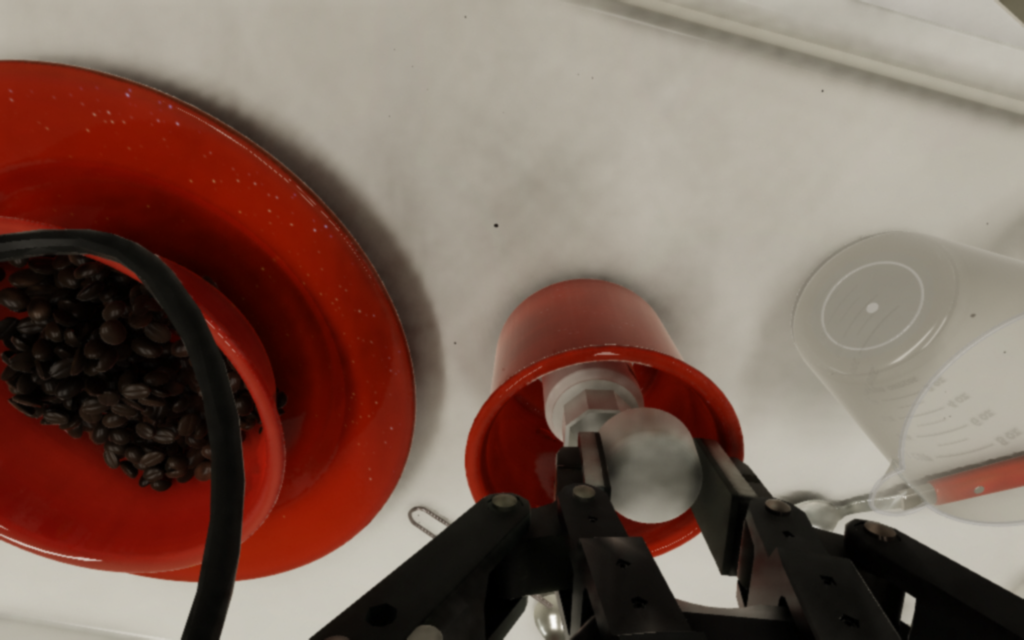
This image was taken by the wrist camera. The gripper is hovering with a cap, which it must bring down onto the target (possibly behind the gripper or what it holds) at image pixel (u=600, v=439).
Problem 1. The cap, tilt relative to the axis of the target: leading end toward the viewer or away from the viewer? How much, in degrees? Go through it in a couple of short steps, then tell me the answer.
If it were straight, the cap would be seen about 41° from end-on
It's seen about 30° from end-on
Its rear end leans 41 - 30 = 11° toward the viewer, so its leading end points away from the viewer
Answer: 11 degrees away
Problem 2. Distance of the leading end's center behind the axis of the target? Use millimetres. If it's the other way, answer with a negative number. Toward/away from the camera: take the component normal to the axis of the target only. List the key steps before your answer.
Leading end at (642, 454), target at (600, 439)
Gap along the axis ≈ 14.4 mm
Pushed straight on, it lands at (634, 426)
Its miss has a component of 5.4 px toward the viewer
Scale that way ≈ 2.35 px/mm
Offset = 5.4 / 2.35 = 2.3 mm
Answer: -2.3
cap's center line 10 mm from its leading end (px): (648, 471)
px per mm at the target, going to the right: 2.9
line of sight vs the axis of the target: 39 degrees
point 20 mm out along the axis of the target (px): (609, 480)
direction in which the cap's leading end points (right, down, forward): [0.09, -0.25, 0.96]
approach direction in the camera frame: [0.03, -0.42, 0.91]
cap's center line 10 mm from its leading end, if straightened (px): (649, 476)
